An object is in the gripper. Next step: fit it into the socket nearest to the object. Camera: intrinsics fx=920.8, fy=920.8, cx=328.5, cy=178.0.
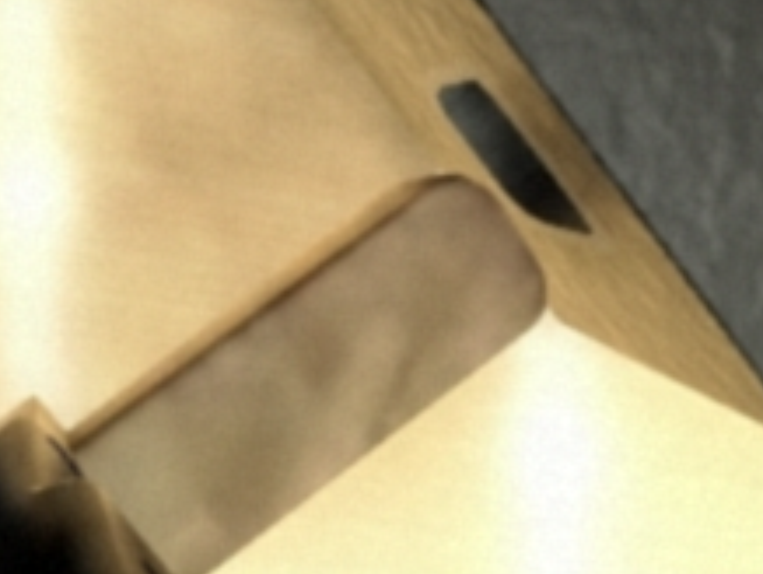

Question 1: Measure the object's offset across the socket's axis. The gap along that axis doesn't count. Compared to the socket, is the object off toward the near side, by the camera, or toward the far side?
Toward the far side, 5.5 mm.

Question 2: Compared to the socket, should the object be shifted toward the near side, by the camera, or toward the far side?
Toward the near side, 5.5 mm.

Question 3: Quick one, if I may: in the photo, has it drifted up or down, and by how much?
Down, 5.6 mm

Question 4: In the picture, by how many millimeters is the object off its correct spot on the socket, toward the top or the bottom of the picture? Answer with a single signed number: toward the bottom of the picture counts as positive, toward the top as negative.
+5.6 mm

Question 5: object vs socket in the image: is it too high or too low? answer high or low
low

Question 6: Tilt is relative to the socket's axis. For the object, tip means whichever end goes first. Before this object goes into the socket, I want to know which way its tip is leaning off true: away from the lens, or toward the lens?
Away from the lens
